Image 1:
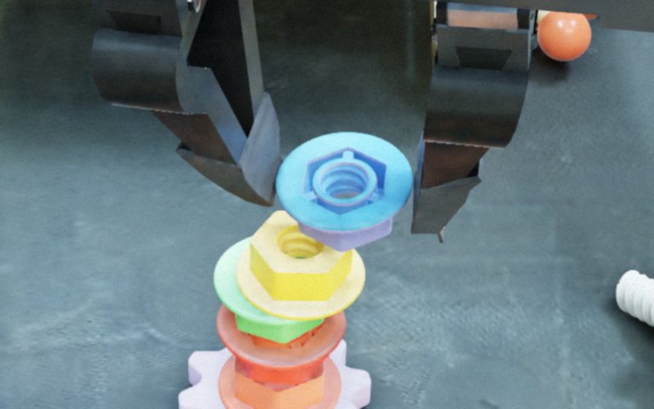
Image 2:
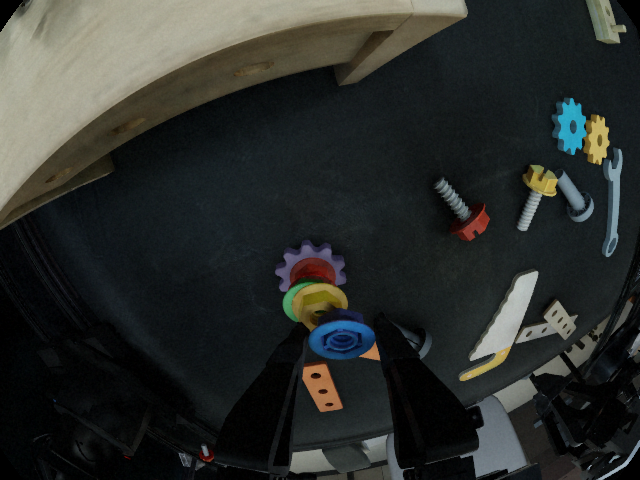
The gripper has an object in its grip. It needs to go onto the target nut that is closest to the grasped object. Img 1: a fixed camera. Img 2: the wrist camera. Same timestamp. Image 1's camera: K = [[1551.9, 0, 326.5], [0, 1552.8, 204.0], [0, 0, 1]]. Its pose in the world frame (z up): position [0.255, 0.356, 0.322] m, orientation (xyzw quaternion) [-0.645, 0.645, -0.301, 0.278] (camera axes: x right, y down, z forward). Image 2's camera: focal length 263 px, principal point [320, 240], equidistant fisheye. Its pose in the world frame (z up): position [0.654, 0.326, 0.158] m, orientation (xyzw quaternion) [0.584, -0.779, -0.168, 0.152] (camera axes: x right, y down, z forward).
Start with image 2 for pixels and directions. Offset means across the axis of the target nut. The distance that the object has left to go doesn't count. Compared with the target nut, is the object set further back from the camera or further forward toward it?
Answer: Further forward
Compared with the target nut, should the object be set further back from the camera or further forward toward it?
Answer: Further back
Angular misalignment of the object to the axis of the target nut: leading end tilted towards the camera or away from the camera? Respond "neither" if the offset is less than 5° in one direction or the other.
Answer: towards
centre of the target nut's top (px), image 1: [301, 240]
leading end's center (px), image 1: [346, 213]
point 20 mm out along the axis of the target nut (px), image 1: [302, 182]
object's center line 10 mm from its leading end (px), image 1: [344, 186]
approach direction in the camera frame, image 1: [-0.03, 0.75, 0.66]
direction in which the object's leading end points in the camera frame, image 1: [0.06, 0.68, 0.73]
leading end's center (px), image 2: [341, 324]
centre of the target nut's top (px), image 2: [320, 318]
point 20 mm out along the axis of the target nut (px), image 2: [322, 344]
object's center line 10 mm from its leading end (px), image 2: [341, 338]
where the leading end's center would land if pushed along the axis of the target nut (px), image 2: [339, 312]
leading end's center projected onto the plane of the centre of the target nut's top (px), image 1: [345, 238]
